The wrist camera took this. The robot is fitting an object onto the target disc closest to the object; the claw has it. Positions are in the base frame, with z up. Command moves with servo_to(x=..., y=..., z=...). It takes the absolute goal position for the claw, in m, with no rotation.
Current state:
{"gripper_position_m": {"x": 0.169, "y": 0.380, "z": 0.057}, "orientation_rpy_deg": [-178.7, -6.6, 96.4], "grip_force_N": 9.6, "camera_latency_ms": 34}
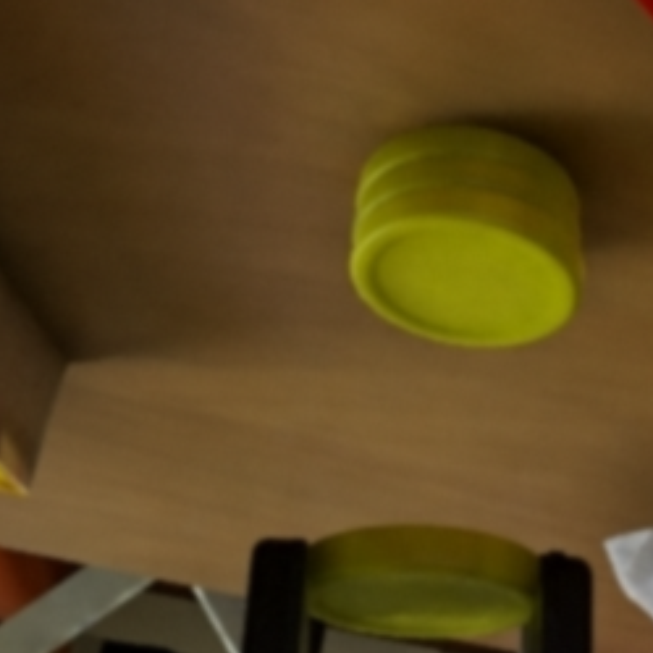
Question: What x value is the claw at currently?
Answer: 0.169 m

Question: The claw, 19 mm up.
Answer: servo_to(x=0.169, y=0.380, z=0.076)
